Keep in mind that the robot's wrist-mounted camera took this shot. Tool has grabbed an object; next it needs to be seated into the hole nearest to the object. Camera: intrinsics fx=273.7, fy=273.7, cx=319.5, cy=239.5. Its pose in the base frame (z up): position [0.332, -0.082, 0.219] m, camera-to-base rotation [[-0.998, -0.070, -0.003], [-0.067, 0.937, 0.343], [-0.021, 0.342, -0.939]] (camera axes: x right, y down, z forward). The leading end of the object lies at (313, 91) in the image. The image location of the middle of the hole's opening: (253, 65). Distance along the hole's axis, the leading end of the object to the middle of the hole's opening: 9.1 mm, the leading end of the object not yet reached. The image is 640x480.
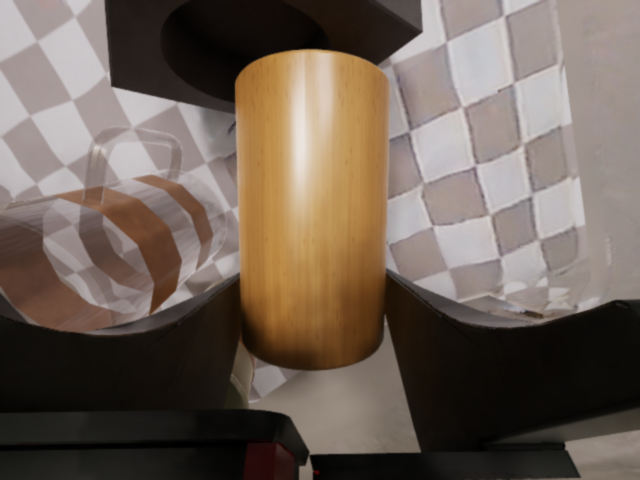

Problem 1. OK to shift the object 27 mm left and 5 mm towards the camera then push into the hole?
No. Tilt the object's back end 3 degrees right and 6 degrees towards the camera, pivoting on its leading end. Then make that move, and slide it straight in.
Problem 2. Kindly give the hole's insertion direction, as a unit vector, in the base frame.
[0.13, -0.93, -0.34]
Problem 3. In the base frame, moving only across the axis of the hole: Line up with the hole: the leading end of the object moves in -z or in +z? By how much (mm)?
8 mm +z
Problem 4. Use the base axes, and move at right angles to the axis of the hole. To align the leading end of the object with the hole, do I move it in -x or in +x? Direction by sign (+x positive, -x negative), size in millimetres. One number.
26
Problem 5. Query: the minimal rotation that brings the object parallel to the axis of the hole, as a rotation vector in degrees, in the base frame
[6, -1, 4]
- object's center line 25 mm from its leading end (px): (313, 145)
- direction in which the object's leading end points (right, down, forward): [0.00, -1.00, -0.10]
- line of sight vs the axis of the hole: 57 degrees
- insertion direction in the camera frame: [-0.06, -1.00, 0.00]
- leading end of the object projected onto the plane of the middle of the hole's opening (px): (312, 72)
